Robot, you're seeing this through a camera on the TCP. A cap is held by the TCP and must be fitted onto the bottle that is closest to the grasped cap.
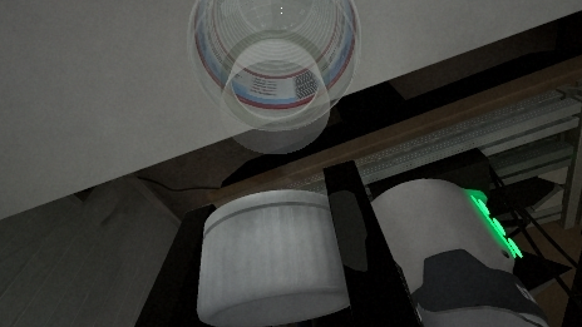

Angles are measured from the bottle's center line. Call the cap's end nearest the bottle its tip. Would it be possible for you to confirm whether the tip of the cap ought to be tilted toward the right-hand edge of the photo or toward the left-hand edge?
It ought to be tilted toward the right-hand edge.
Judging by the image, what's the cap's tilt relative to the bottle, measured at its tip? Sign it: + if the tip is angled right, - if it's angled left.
-5°
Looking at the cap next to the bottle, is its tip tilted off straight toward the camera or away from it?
Its tip is tilted off toward the camera.
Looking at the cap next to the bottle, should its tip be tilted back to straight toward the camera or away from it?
Its tip should be tilted back away from the camera.
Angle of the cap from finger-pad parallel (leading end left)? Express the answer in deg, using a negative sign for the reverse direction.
1
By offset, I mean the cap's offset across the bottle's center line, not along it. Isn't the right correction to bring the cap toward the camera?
Yes
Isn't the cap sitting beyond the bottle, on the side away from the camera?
Yes
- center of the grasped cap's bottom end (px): (275, 226)
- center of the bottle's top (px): (275, 86)
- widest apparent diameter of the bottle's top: 112 px
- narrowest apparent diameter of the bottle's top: 101 px
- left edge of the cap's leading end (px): (205, 234)
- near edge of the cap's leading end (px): (276, 189)
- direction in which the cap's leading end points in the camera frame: [-0.12, -0.68, 0.73]
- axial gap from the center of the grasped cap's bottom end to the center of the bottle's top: 29 mm
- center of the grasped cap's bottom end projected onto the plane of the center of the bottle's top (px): (275, 139)
